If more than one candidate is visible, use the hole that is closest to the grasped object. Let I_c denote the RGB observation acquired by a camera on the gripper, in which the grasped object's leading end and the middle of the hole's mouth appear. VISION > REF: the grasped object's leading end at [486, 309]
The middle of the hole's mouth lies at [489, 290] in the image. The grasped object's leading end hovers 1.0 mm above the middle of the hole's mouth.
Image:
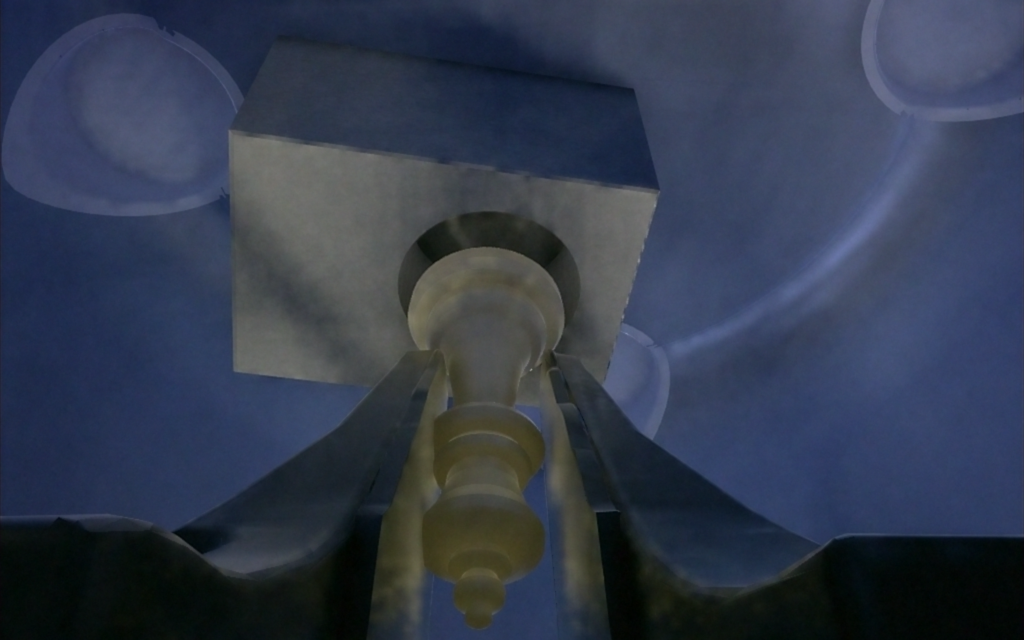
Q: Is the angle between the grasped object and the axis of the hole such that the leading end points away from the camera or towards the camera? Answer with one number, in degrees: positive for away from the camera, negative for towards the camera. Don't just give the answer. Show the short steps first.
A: If it were straight, the grasped object would be seen about 37° from end-on
It's seen about 37° from end-on
Its tail end leans 37 - 37 = 0°
=> 0
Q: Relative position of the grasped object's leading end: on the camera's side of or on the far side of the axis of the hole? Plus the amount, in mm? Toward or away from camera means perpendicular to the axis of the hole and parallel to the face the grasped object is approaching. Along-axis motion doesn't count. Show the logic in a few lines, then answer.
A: Leading end at [486, 309], hole at [489, 290]
Gap along the axis ≈ 1.0 mm
Pushed straight in, it lands at [486, 306]
Its miss has a component of 15.9 px away from the camera
Scale that way ≈ 4.79 px/mm
Offset = 15.9 / 4.79 = 3.3 mm
=> Far side, 3.3 mm
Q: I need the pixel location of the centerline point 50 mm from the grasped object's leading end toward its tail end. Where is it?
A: [480, 547]
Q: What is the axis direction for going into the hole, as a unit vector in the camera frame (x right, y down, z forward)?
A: [0.00, -0.60, 0.80]
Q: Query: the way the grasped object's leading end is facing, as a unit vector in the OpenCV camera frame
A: [-0.01, -0.62, 0.79]
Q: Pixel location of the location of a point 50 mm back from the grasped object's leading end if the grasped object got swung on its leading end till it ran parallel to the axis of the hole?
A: [480, 543]
